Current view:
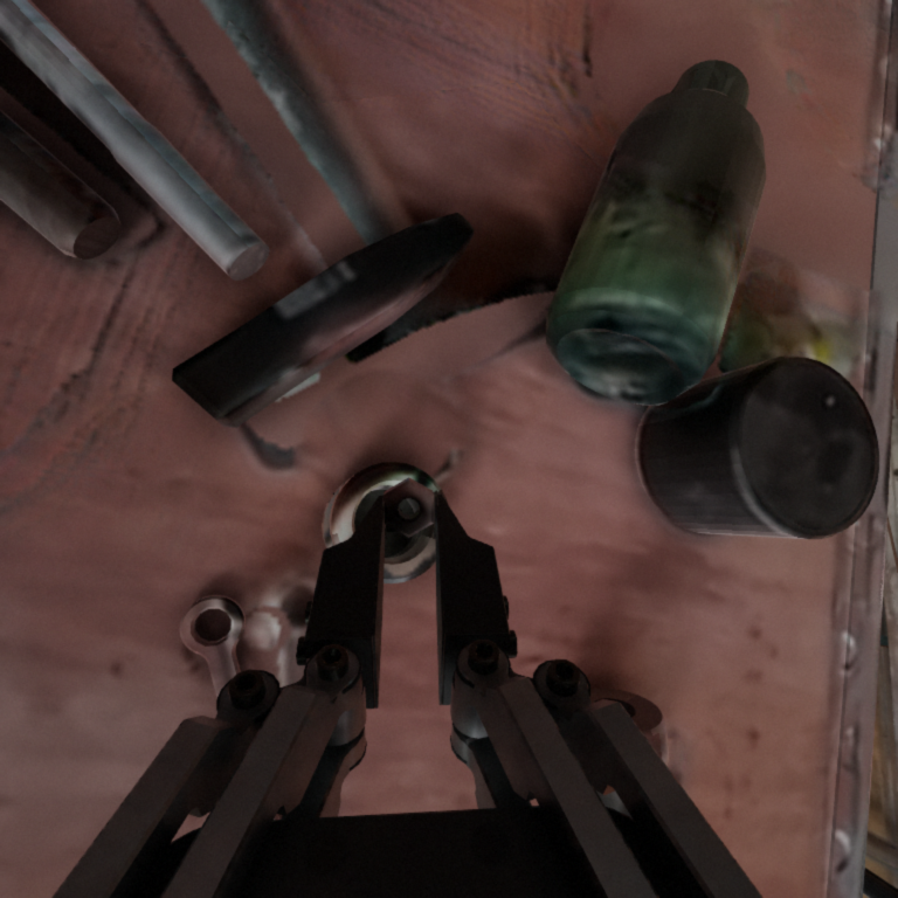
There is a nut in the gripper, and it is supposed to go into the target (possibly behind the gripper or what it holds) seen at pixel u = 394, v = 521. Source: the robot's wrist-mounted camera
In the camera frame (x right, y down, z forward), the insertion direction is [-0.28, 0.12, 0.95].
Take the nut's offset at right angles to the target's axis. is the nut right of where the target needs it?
yes

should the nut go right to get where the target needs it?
no

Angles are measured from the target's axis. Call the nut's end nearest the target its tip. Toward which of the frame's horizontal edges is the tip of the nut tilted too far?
Toward the top edge

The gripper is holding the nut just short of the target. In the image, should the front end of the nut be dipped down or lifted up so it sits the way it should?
down

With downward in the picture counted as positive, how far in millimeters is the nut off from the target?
-5.3 mm

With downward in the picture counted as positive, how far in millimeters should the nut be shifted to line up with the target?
+5.3 mm

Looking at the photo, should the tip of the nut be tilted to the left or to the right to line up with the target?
To the left.

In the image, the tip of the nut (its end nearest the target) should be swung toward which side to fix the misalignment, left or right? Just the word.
left

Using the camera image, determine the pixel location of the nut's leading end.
(409, 504)

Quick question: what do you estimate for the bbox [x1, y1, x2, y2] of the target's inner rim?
[353, 481, 433, 563]

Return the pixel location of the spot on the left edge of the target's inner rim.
(352, 522)

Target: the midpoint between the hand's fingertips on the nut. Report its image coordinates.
(409, 494)

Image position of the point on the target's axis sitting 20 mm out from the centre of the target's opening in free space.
(407, 522)

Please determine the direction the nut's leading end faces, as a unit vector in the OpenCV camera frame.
[-0.07, -0.03, 1.00]

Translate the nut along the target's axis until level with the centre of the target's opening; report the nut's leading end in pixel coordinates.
(401, 504)

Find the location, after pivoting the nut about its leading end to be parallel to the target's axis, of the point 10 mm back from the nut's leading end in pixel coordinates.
(416, 503)
